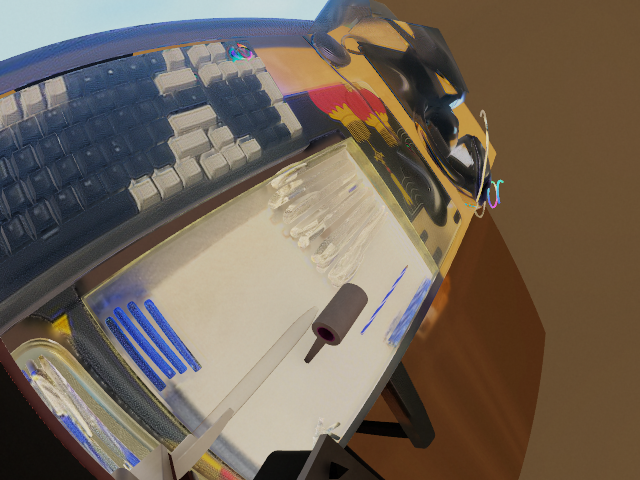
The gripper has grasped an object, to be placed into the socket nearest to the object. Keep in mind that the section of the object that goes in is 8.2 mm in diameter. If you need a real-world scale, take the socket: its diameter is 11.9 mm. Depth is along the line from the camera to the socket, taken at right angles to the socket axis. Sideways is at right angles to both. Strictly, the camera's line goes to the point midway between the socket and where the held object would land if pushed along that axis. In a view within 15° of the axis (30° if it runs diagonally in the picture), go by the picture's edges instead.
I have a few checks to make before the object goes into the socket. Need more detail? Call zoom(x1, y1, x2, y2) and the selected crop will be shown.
zoom(260, 250, 370, 360)
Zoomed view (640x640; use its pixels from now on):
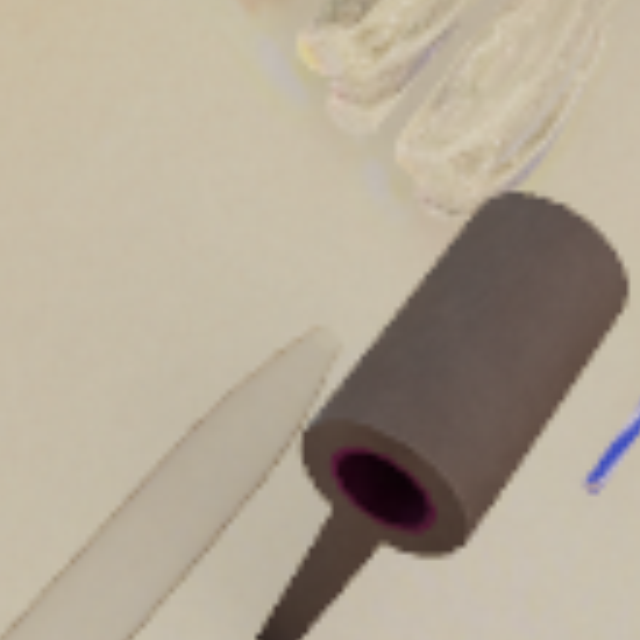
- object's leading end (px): (326, 338)
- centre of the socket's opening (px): (382, 490)
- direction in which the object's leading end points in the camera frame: [0.51, -0.47, 0.72]
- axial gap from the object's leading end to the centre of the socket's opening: 1.9 mm
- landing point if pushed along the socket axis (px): (336, 326)
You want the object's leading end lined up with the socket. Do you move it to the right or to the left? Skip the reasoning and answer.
right
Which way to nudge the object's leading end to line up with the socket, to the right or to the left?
right
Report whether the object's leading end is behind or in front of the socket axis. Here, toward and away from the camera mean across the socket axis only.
in front
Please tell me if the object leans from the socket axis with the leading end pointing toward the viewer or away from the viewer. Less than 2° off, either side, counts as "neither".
away
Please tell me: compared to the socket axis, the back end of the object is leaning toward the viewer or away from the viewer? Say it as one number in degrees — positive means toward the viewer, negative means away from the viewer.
4
